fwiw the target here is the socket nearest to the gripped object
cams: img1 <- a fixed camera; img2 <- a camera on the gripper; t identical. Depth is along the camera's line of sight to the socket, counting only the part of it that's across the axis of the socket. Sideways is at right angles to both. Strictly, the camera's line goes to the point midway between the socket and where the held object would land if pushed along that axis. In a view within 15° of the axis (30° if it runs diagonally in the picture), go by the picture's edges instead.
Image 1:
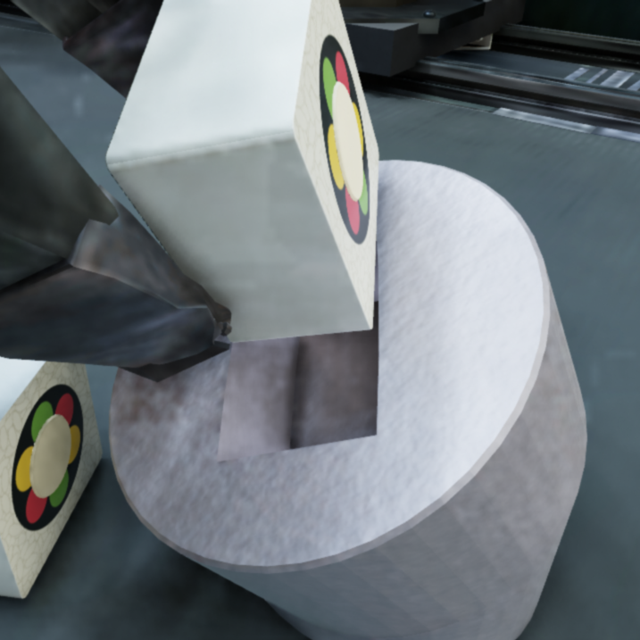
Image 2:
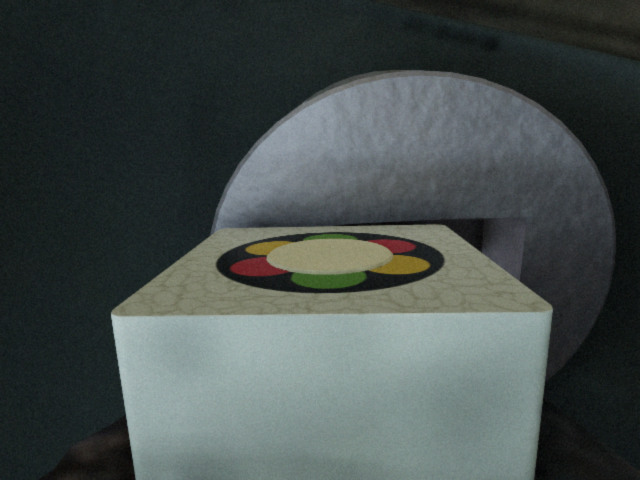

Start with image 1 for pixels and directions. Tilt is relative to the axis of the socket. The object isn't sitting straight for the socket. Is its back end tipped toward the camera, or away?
Toward

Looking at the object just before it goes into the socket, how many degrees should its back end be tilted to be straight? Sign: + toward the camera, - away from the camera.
-6.3°

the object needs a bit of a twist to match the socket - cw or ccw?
ccw

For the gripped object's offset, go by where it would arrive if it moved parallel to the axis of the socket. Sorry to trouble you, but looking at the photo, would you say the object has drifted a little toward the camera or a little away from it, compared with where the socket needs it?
away

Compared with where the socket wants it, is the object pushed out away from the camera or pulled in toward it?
Pushed out

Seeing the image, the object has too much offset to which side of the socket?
The right

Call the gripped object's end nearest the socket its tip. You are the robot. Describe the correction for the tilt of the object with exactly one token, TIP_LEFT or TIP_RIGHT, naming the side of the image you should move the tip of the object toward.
TIP_RIGHT
